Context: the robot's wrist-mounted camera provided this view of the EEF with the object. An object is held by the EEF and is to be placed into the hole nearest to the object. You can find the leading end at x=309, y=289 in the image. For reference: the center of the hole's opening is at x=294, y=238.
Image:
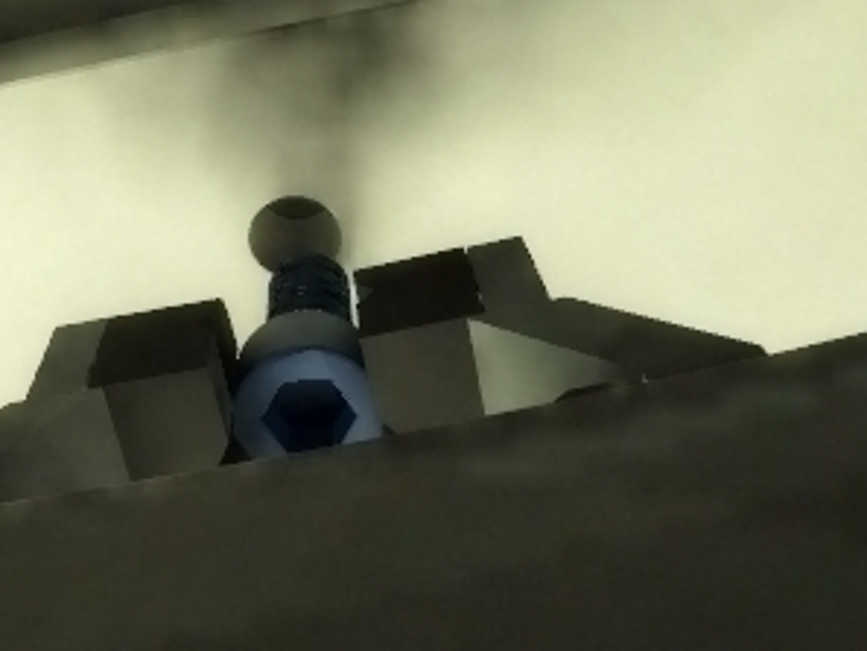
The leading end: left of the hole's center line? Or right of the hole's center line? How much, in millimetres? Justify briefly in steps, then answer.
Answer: Leading end at x=309, y=289, hole at x=294, y=238
Gap along the axis ≈ 3.6 mm
Pushed straight in, it lands at x=309, y=271
Its miss has a component of 16.1 px right
Scale that way ≈ 9.83 px/mm
Offset = 16.1 / 9.83 = 1.6 mm
Final answer: 1.6 mm right
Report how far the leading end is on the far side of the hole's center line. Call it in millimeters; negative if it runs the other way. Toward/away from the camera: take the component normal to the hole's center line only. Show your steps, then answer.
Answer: Leading end at x=309, y=289, hole at x=294, y=238
Gap along the axis ≈ 3.6 mm
Pushed straight in, it lands at x=309, y=271
Its miss has a component of 32.7 px farther from the camera
Scale that way ≈ 8.68 px/mm
Offset = 32.7 / 8.68 = 3.8 mm
Final answer: 3.8
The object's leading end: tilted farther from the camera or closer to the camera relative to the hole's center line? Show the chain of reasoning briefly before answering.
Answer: If it were straight, the object would be seen about 29° from end-on
It's seen about 22° from end-on
Its back end leans 29 - 22 = 7° closer to the camera, so its leading end points farther from the camera
Final answer: Farther
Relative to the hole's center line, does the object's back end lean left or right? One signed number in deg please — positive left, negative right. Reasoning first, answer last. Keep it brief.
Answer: Leading end at x=309, y=289
20 mm back along its center line: x=307, y=374
If it were straight, that would be at x=307, y=400
The difference has a component of 1.1 px left
At about 11.49 px/mm, that's 1.1 / 11.49 = 0.1 mm
Its back end leans asin(0.1 / 20) = 0° that way
Final answer: 0
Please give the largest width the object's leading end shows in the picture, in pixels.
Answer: 82
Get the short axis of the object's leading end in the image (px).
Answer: 75
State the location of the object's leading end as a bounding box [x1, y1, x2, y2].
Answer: [268, 251, 350, 326]
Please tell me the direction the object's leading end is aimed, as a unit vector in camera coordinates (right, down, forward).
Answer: [-0.01, -0.30, 0.95]
